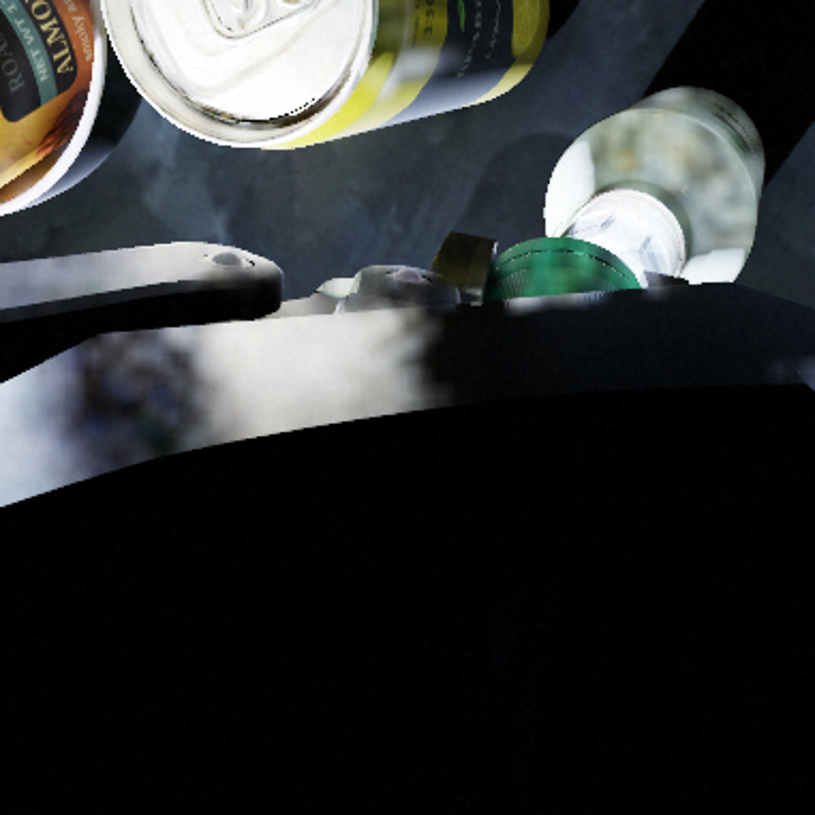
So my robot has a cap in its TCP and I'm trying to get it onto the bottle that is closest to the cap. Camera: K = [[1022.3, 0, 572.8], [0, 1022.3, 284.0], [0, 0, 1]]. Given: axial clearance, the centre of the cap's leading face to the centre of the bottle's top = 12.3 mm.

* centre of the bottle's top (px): [596, 288]
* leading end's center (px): [562, 301]
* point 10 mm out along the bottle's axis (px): [584, 303]
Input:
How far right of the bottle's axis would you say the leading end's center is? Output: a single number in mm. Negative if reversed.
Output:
-3.1
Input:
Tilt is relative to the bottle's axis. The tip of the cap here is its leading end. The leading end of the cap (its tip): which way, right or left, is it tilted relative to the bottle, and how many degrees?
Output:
Left, 6°
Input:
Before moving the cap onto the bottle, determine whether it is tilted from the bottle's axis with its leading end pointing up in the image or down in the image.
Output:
up
